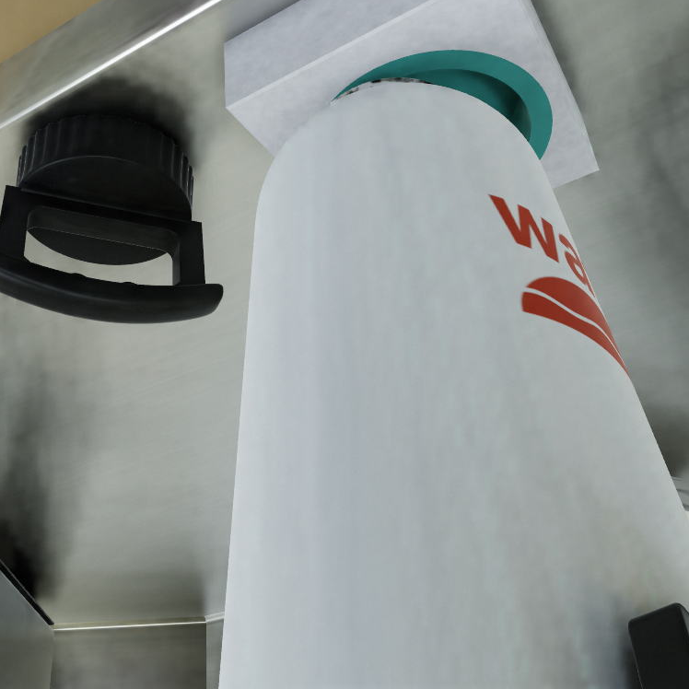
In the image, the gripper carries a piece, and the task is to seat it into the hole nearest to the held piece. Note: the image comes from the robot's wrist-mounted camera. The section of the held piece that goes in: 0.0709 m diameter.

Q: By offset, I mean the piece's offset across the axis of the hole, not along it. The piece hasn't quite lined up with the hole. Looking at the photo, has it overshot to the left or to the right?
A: It has overshot to the left.
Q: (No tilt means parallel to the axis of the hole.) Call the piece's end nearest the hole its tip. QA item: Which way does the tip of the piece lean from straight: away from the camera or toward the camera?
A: The tip leans 18° away from the camera.
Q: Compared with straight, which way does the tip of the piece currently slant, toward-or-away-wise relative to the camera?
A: Away from the camera
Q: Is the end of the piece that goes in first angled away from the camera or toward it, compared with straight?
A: away
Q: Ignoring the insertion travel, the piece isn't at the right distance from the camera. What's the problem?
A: It's too close to the camera.
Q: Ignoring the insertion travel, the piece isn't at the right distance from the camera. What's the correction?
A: Move it farther from the camera.
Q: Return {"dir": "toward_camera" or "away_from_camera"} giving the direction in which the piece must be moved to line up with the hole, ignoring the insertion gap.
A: {"dir": "away_from_camera"}
